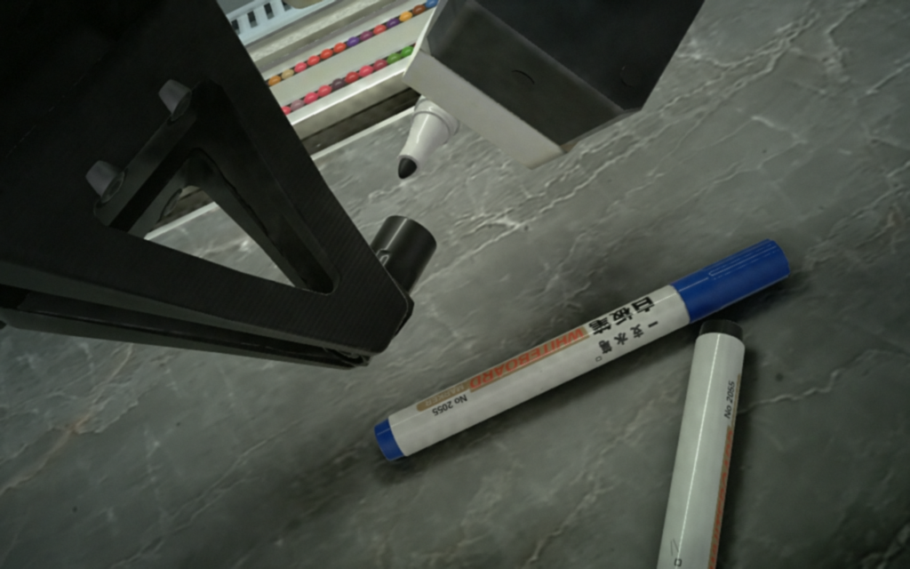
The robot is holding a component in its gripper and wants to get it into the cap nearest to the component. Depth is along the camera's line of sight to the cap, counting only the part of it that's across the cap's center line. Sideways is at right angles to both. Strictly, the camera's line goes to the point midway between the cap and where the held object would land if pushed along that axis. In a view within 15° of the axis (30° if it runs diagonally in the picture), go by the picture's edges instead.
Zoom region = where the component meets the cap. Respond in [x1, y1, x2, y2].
[270, 50, 490, 270]
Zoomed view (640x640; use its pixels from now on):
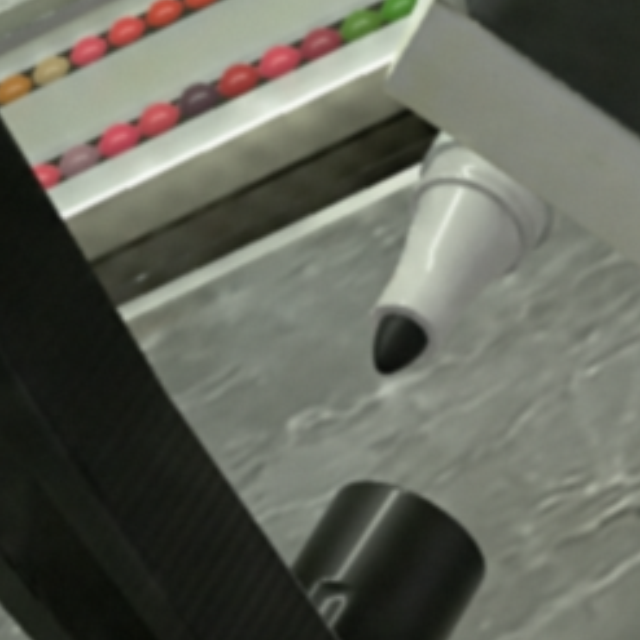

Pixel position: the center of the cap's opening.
(410, 536)

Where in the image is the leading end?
(380, 371)

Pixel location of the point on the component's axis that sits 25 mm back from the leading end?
(491, 190)

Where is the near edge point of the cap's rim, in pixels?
(431, 506)

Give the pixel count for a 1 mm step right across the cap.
12.1

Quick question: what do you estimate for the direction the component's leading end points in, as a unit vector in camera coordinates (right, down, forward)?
[-0.37, 0.75, -0.54]

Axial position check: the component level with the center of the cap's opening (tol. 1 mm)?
No

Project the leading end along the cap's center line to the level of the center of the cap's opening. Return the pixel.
(300, 497)

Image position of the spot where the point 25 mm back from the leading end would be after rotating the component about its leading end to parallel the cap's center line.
(504, 176)

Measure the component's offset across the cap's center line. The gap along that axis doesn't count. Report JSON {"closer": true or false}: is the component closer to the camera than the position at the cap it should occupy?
{"closer": false}

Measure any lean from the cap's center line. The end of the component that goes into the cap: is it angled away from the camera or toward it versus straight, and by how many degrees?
Toward the camera, 6°

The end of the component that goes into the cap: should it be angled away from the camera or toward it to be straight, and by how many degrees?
Away from the camera, 6°
